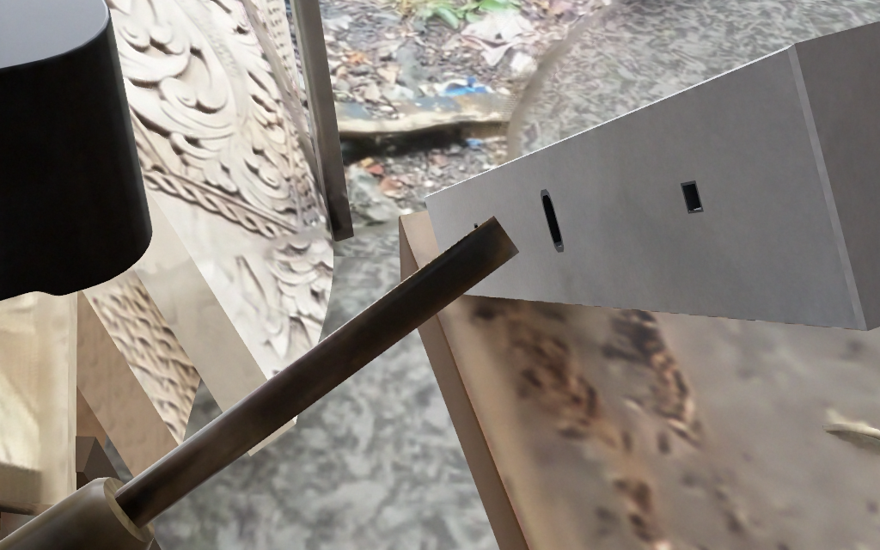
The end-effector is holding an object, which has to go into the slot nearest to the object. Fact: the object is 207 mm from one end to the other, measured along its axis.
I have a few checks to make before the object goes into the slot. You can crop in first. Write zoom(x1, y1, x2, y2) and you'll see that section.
zoom(330, 120, 610, 400)
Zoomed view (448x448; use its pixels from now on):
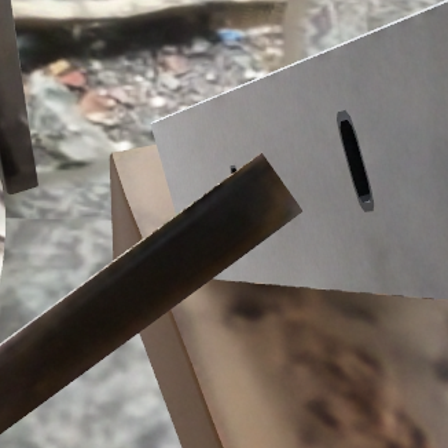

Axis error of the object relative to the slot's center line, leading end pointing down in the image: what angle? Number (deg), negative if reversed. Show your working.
Leading end at (282, 182)
30 mm back along its center line: (84, 327)
If it were straight, that would be at (48, 250)
The difference has a component of 84.8 px down in the image
At about 8.34 px/mm, that's 84.8 / 8.34 = 10.2 mm
Its tail end leans asin(10.2 / 30) = 20° that way, so its leading end points up in the image
Answer: -20

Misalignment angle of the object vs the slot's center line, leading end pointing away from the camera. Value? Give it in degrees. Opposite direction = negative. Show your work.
If it were straight, the object would be seen about 74° from end-on
It's seen about 83° from end-on
Its tail end leans 83 - 74 = 9° away from the camera, so its leading end points toward the camera
Answer: -9
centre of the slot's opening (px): (355, 161)
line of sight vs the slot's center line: 71°
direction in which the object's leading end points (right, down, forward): [0.81, -0.59, 0.05]
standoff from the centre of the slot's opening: 9.8 mm
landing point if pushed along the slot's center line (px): (355, 160)
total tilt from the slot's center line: 22°
